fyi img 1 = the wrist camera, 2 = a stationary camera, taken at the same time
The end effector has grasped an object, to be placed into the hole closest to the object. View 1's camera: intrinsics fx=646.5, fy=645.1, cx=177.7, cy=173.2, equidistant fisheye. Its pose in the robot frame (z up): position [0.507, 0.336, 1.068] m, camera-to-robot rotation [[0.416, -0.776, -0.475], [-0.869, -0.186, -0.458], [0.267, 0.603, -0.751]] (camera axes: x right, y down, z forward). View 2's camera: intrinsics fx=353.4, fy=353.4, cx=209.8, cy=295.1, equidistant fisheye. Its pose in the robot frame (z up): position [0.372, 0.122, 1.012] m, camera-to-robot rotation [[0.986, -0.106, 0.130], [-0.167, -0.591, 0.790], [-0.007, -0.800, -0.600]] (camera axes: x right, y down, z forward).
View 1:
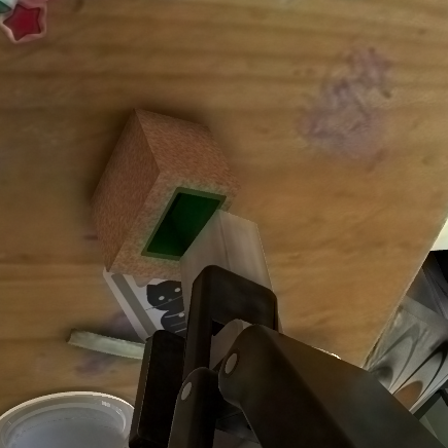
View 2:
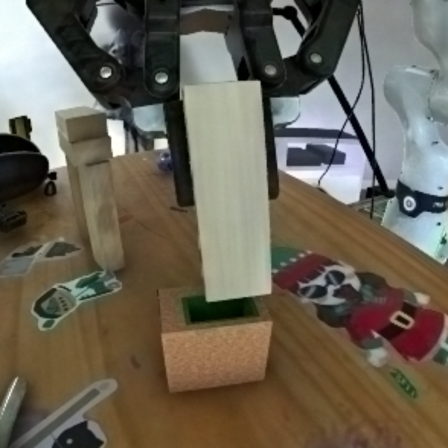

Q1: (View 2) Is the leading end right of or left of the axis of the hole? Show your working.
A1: Leading end at [236, 290], hole at [219, 306]
Gap along the axis ≈ 12.1 mm
Pushed straight in, it lands at [235, 314]
Its miss has a component of 15.9 px right
Scale that way ≈ 2.43 px/mm
Offset = 15.9 / 2.43 = 6.5 mm
=> Right
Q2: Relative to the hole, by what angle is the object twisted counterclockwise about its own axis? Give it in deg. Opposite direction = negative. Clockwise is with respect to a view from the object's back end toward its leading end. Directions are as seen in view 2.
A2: -3
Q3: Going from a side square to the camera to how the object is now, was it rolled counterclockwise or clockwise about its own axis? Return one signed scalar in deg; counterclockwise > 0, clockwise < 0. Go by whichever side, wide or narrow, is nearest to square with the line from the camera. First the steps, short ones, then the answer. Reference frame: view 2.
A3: Across its leading end, its midline runs from [204, 294] to [267, 286]
Square to the camera, that would run from [204, 292] to [268, 287]
So it's rolled about 8° counterclockwise
=> 8
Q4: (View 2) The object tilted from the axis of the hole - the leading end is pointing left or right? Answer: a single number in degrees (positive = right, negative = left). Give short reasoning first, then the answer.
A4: Leading end at [236, 290]
50 mm back along its center line: [225, 158]
If it were straight, that would be at [241, 162]
The difference has a component of 15.2 px left
At about 3.06 px/mm, that's 15.2 / 3.06 = 5.0 mm
Its back end leans asin(5.0 / 50) = 6° that way, so its leading end points right
=> 6
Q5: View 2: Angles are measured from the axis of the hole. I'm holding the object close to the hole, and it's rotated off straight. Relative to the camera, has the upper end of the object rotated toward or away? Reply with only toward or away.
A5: away
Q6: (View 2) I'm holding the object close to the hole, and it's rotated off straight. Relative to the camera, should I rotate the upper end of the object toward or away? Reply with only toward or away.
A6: toward
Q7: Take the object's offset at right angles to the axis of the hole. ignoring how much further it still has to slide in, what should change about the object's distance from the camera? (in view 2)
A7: make it farther
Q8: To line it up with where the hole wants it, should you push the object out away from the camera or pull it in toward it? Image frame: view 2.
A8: Push out
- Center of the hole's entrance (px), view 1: [182, 226]
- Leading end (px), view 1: [216, 242]
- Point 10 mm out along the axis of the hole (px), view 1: [191, 247]
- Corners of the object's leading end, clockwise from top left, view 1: [216, 207], [257, 222], [216, 273], [177, 260]
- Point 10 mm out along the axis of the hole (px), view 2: [219, 287]
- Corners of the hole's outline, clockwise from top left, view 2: [186, 298], [245, 292], [254, 315], [190, 322]
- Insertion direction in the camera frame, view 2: [0.01, 0.80, 0.60]
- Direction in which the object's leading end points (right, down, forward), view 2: [0.10, 0.89, 0.45]
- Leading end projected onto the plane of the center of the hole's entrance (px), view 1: [205, 217]
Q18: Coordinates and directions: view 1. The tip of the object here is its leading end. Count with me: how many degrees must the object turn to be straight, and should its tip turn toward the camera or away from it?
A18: 5 degrees, toward the camera.
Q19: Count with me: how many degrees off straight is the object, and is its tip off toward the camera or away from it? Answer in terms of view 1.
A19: 5 degrees, away from the camera.
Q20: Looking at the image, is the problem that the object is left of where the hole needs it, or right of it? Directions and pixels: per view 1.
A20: It's right of it.
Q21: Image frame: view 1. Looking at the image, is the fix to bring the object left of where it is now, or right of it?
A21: The fix is to bring it left.
